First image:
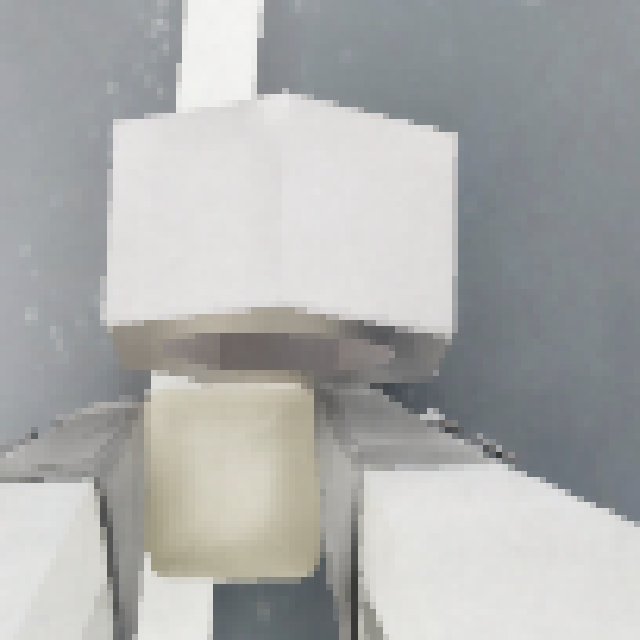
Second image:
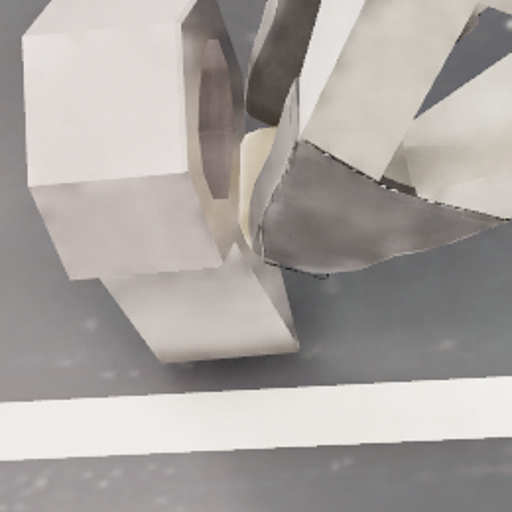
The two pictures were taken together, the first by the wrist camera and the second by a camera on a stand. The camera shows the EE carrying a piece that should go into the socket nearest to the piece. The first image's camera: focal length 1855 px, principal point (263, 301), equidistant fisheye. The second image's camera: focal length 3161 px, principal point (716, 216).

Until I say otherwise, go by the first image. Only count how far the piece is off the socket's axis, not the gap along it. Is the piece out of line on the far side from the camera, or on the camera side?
On the far side from the camera, 7.9 mm.

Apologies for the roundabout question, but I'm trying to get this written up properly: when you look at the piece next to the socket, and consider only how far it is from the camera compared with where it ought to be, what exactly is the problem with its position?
It's too far from the camera

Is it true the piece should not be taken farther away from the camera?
Yes

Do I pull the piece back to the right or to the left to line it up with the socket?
right

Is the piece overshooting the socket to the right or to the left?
left

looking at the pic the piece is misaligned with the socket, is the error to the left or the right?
to the left

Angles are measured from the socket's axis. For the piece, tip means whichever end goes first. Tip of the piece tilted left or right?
Left

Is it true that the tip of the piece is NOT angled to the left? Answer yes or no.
no

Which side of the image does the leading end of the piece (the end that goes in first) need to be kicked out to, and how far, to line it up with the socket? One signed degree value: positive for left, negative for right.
-4°
